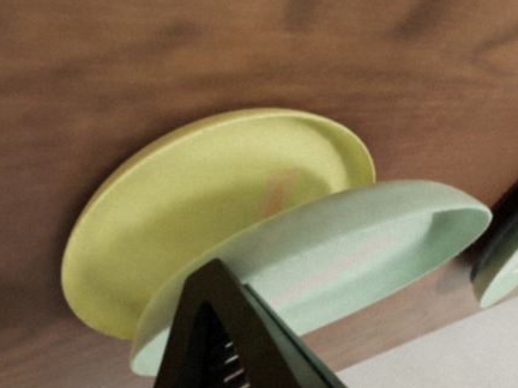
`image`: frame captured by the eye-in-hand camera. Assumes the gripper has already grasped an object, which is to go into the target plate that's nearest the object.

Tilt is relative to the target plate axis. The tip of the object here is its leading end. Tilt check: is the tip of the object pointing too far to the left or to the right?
right

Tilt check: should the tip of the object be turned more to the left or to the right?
left

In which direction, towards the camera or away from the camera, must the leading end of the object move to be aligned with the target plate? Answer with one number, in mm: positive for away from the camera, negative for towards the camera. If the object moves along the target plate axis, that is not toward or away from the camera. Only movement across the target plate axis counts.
2

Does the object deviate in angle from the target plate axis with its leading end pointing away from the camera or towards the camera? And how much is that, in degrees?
12 degrees towards
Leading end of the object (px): [300, 266]
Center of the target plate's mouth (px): [240, 250]
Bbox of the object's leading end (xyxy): [149, 177, 440, 326]
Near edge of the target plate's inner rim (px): [172, 147]
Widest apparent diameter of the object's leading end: 316 px
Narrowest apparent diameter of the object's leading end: 90 px
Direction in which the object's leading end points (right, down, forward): [-0.36, -0.82, 0.45]
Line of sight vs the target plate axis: 57 degrees
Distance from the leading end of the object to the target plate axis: 26 mm
